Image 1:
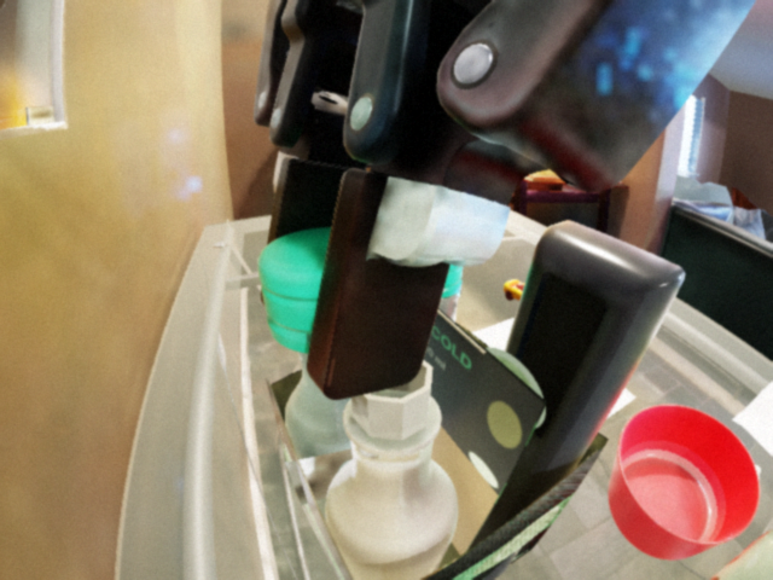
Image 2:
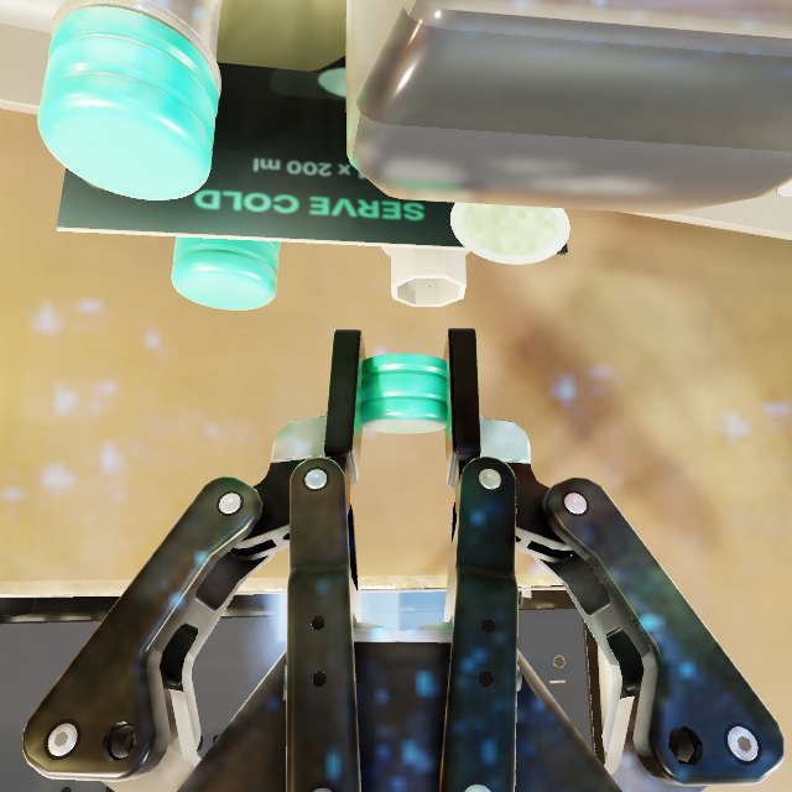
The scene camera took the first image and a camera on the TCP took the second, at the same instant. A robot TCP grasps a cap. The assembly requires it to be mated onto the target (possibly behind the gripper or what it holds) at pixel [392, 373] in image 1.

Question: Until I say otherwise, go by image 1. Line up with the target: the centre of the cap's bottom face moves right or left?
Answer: Right

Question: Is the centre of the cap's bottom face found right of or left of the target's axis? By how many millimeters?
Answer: 13.7 mm left
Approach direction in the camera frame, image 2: [0.01, -0.97, 0.24]
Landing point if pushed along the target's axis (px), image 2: (404, 310)
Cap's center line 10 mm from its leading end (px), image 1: (323, 276)
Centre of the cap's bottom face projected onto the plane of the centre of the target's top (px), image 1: (334, 377)
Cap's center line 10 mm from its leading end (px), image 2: (403, 402)
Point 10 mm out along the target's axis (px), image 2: (428, 328)
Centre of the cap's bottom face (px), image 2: (404, 366)
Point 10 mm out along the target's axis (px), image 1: (392, 339)
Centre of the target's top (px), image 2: (428, 292)
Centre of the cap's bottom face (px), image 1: (328, 318)
